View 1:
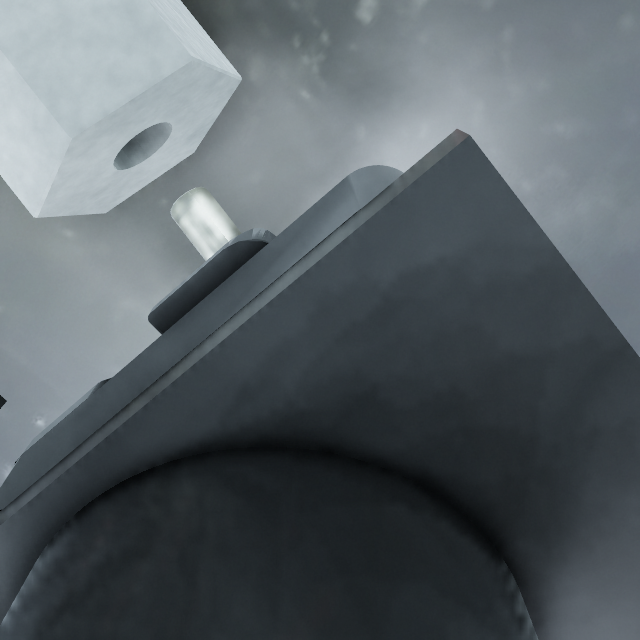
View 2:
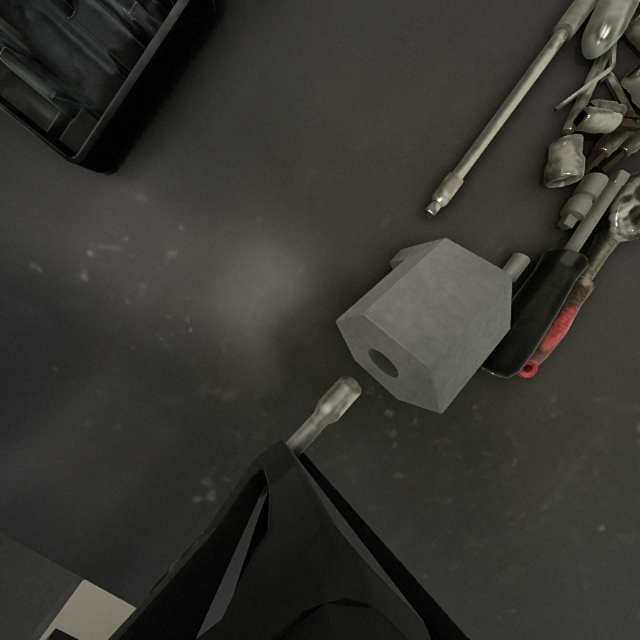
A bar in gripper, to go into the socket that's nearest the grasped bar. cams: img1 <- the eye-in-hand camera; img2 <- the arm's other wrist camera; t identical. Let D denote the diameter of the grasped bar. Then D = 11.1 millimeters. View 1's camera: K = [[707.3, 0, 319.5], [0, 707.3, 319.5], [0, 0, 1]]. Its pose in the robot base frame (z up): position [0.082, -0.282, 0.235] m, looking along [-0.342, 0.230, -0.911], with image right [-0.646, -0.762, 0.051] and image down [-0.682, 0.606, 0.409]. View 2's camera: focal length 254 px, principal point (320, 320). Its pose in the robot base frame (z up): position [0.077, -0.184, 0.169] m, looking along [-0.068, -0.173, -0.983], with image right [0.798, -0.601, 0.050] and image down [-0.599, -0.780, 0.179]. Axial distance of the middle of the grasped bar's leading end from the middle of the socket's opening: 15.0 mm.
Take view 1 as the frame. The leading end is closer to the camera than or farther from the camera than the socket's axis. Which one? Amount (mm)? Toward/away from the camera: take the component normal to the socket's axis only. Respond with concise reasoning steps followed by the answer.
View 1: leading end at (186, 199), socket at (143, 146)
View 2: leading end at (353, 382), socket at (382, 363)
Let g be the gap along the axis, d the offset away from view 1's camera, and s the offset to the right in view 1
s ≈ 0.3 mm
In view 1 it looks 15.9 mm out along the axis: 0.94 g + 0.34 d = 15.9
In view 2 it looks -3.3 mm across the axis (right is positive): -0.69 d + 0.73 s = -3.3
Solving: g = 15.1 mm, d = 5.1 mm
So: Farther, 5.1 mm
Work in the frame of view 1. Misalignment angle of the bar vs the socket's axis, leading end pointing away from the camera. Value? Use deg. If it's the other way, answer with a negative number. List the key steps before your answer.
Leading end at (186, 199)
10 mm back along its center line: (210, 230)
If it were straight, that would be at (211, 230)
The difference has a component of 0.6 px closer to the camera
At about 0.82 px/mm, that's 0.6 / 0.82 = 0.7 mm
Its back end leans asin(0.7 / 10) = 4° that way, so its leading end points farther from the camera
So: 4
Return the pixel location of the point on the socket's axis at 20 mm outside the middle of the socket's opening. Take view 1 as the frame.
(194, 211)
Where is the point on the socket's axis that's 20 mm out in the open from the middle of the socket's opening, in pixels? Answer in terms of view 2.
(352, 394)
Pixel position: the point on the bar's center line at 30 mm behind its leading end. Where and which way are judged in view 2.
(305, 434)
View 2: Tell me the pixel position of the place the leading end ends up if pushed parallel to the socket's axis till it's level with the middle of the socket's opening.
(375, 360)
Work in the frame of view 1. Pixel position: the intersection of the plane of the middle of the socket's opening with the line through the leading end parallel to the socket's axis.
(148, 151)
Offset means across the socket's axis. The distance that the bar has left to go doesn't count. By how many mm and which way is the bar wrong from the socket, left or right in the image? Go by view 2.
3.3 mm left
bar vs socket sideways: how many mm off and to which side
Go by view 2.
3.3 mm, left
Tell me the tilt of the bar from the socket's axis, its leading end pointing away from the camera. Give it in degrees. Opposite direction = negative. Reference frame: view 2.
3
